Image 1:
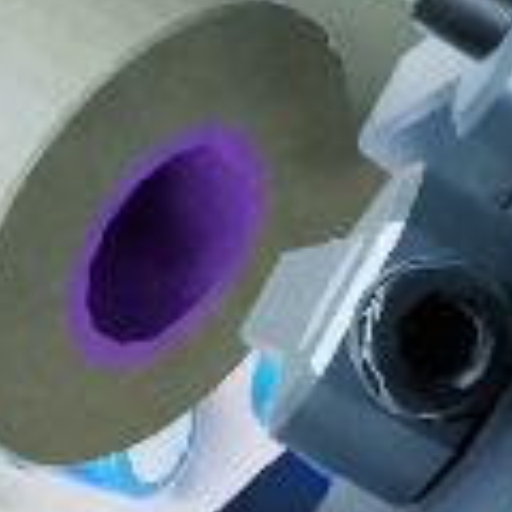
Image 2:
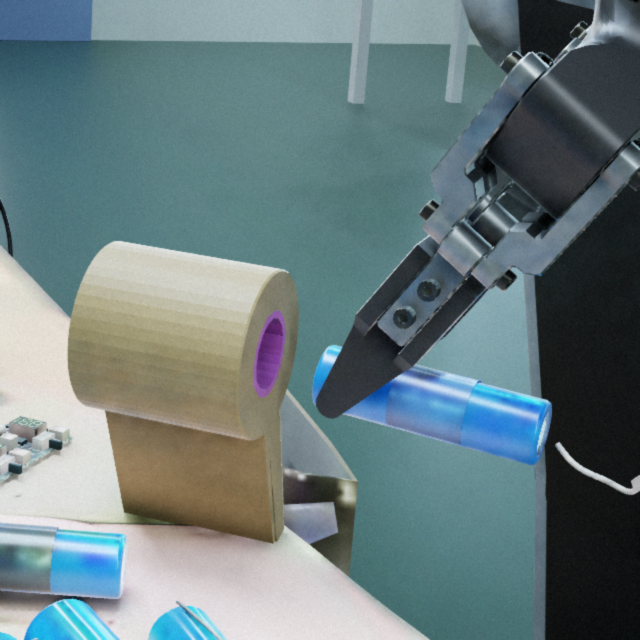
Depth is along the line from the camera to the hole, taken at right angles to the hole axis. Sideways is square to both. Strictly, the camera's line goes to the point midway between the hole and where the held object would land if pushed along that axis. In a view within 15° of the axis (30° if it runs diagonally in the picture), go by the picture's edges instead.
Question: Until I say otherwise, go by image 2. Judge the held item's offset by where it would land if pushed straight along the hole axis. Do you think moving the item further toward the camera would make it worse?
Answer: No
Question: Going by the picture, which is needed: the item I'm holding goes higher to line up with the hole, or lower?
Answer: higher
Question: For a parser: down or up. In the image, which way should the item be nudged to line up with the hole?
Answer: up
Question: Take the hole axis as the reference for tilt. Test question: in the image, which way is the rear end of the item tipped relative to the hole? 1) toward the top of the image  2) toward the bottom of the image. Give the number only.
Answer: 2
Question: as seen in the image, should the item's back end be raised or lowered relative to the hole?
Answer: it should be raised.
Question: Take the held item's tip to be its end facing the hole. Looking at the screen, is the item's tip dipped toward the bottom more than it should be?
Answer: No
